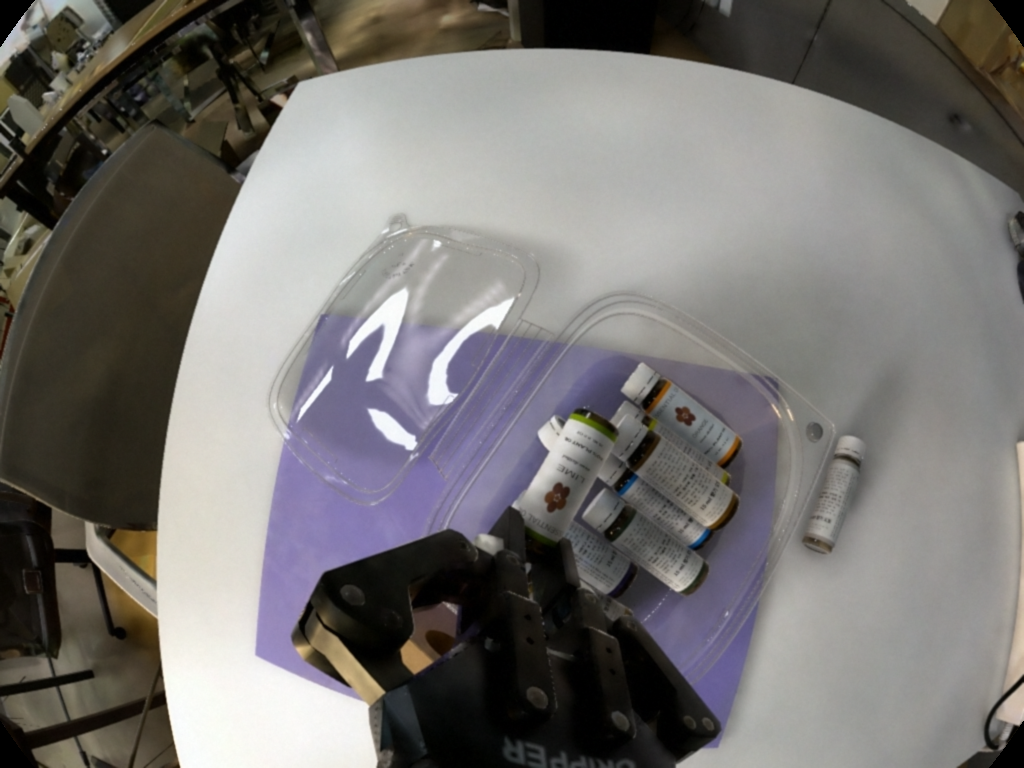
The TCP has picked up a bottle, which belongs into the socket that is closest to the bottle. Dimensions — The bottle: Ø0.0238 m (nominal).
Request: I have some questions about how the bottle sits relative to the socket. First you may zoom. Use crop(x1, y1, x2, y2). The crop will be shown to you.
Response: crop(350, 380, 730, 760)
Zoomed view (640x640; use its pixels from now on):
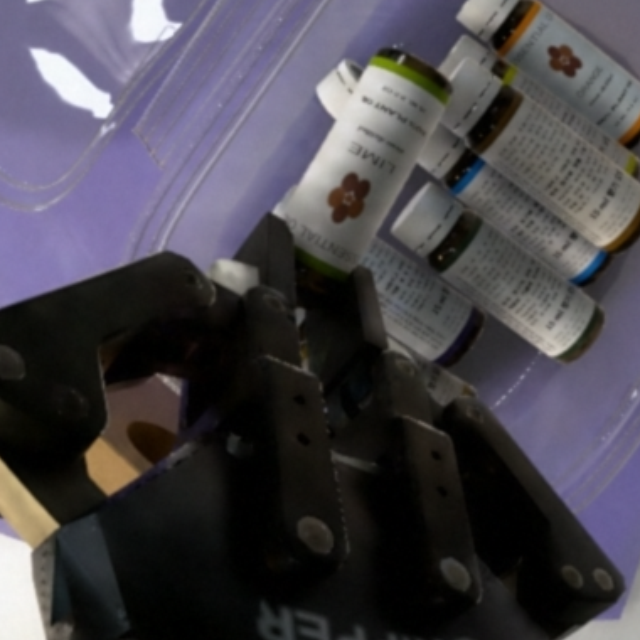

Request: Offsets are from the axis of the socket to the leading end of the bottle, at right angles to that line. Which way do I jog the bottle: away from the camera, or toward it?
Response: toward

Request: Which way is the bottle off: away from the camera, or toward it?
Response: away

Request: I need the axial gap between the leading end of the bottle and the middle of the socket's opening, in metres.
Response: 0.0543 m

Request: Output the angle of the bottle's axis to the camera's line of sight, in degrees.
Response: 81 deg

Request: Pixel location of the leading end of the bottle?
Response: [285, 295]

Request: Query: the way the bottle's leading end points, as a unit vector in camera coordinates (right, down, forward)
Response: [-0.51, 0.84, -0.18]

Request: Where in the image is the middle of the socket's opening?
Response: [171, 452]

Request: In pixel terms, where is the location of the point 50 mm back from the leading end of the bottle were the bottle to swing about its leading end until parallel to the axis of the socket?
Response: [386, 134]

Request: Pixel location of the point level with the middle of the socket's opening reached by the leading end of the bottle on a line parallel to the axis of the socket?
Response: [177, 452]
